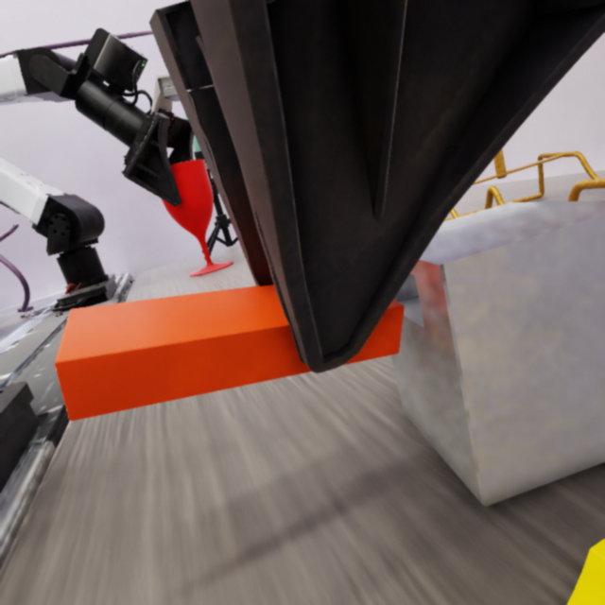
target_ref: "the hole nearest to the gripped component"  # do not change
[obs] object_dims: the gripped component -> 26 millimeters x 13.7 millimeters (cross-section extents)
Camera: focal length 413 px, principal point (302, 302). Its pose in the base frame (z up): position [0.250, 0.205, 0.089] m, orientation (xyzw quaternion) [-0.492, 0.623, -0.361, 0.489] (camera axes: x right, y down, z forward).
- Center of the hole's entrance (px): (399, 292)
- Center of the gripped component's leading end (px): (376, 310)
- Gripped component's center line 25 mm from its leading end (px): (292, 324)
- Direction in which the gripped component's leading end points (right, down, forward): [0.93, -0.13, 0.34]
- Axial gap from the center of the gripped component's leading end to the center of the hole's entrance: 0.0096 m
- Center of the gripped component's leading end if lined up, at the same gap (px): (368, 301)
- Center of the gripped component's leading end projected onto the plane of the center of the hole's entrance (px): (407, 300)

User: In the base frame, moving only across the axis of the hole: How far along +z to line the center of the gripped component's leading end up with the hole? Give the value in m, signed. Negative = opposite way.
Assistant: 0.0015

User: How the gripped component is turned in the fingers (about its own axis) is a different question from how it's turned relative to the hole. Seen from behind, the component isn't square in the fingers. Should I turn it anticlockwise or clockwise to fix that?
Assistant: clockwise

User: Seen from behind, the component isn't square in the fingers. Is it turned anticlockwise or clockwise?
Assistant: anticlockwise

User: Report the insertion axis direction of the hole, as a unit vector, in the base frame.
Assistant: [0.14, -0.99, 0.00]

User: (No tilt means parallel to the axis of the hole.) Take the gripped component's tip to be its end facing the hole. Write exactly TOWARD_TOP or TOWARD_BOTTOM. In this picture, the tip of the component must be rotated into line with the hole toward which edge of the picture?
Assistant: TOWARD_TOP

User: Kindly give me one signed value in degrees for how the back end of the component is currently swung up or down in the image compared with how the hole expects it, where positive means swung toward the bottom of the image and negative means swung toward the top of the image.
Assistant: -7°

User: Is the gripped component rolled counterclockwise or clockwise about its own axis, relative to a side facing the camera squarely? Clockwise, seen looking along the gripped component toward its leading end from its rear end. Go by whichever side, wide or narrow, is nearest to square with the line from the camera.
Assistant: Clockwise

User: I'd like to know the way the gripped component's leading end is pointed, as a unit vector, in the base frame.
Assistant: [0.33, -0.92, -0.20]

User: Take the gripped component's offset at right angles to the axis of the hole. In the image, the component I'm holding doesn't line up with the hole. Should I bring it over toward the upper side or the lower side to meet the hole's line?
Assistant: upper

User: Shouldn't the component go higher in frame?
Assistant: Yes

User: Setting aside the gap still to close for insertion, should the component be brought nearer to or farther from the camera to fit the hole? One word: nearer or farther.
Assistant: farther

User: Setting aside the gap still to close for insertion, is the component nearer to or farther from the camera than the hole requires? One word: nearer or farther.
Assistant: nearer

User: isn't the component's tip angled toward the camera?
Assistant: no

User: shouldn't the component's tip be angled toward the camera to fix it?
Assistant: yes

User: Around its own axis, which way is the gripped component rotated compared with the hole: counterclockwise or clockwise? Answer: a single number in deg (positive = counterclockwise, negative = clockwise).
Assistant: -12

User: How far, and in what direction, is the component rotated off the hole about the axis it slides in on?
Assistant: 12 degrees clockwise
